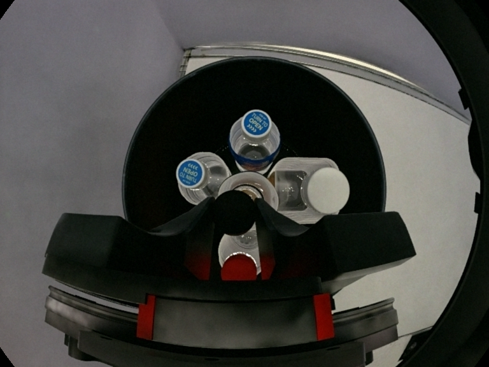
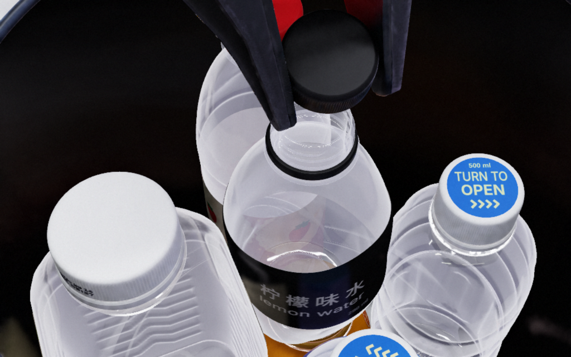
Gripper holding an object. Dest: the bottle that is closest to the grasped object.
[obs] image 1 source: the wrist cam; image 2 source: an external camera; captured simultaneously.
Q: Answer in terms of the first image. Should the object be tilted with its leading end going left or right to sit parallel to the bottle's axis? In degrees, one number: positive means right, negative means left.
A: 4

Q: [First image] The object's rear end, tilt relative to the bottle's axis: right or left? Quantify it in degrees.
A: 4° right

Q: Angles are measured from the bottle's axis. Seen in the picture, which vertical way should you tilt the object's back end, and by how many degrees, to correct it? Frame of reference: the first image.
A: Down, 19°

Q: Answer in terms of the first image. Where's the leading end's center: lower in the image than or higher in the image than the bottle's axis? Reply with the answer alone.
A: Lower

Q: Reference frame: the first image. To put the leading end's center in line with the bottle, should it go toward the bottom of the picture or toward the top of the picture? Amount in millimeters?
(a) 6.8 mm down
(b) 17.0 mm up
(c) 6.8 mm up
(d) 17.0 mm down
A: c
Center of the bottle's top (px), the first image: [244, 203]
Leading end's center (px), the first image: [234, 214]
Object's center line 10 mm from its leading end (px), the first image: [233, 211]
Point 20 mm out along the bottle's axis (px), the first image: [242, 205]
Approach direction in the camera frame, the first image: [0.06, 0.04, 1.00]
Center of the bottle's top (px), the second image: [313, 116]
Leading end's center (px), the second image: [325, 68]
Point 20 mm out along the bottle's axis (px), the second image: [316, 75]
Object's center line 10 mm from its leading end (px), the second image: [329, 55]
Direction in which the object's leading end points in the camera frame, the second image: [-0.06, 0.24, 0.97]
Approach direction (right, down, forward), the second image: [-0.01, 0.55, 0.84]
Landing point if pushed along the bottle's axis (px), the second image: [323, 95]
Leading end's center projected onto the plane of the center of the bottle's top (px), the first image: [236, 212]

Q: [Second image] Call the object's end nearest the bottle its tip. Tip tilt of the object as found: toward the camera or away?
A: As found, the tip is tilted 19° away from the camera.

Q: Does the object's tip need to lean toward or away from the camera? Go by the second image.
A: It needs to lean toward the camera.

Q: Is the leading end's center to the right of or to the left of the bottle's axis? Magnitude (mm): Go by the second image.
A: 2.6 mm right

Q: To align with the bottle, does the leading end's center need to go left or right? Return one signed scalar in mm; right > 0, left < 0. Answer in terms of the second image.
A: -2.6
